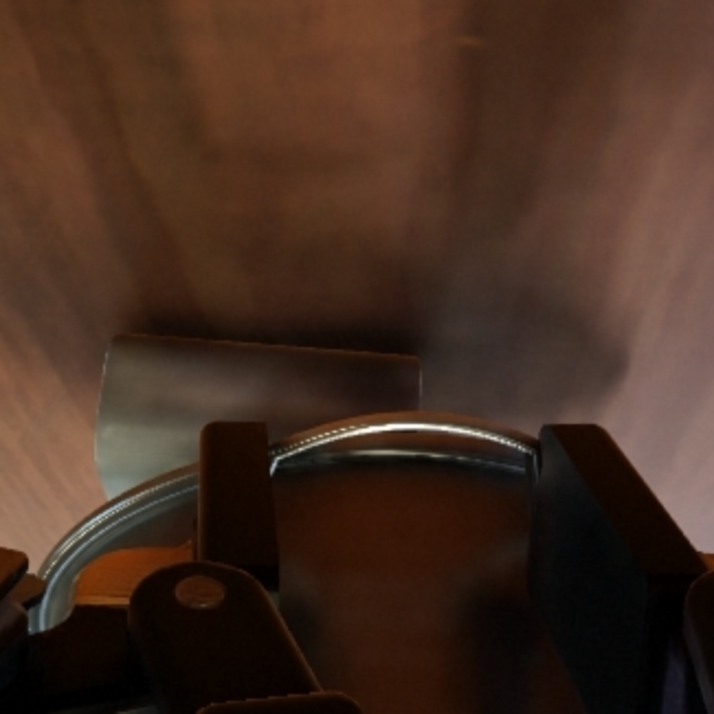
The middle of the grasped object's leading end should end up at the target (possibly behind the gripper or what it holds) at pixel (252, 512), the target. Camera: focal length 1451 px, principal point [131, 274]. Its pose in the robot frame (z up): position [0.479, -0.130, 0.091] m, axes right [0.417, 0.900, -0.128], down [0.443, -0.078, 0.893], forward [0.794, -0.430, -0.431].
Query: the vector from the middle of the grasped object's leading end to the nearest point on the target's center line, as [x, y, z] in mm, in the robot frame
[-4.0, -15.3, 0.0]
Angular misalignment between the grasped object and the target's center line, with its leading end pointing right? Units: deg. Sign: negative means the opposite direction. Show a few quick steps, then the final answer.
Leading end at [348, 612]
10 mm back along its center line: [355, 675]
If it were straight, that would be at [344, 679]
The difference has a component of 9.7 px right
At about 6.94 px/mm, that's 9.7 / 6.94 = 1.4 mm
Its rear end leans asin(1.4 / 10) = 8° that way, so its leading end points left
Answer: -8
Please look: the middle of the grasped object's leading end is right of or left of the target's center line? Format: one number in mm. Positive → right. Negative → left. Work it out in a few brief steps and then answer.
Leading end at [348, 612], target at [252, 512]
Gap along the axis ≈ 14.3 mm
Pushed straight on, it lands at [354, 519]
Its miss has a component of 102.4 px right
Scale that way ≈ 6.49 px/mm
Offset = 102.4 / 6.49 = 15.8 mm
Answer: 15.8
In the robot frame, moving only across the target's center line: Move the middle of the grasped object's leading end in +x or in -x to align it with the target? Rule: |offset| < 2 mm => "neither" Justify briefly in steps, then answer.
Move right ≈ -15.8 mm, along [0.34, 0.94, 0.00]
Move away from the camera ≈ 1.5 mm, along [0.94, -0.34, 0.00]
x: -15.8 × 0.34 + 1.5 × 0.94 = -4.0 mm
Answer: -x
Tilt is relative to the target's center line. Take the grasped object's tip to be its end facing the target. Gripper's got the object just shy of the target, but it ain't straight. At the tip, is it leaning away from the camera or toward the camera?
Away
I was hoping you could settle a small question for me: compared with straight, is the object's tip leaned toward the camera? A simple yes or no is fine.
No
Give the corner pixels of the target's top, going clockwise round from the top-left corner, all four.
[90, 467], [415, 497], [401, 553], [112, 525]
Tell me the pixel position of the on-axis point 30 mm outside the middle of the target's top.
[233, 708]
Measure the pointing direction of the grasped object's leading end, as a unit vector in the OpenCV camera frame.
[0.00, -0.76, 0.64]
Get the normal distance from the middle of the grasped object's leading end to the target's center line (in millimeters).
15.8 mm
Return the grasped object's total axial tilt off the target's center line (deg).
16 deg
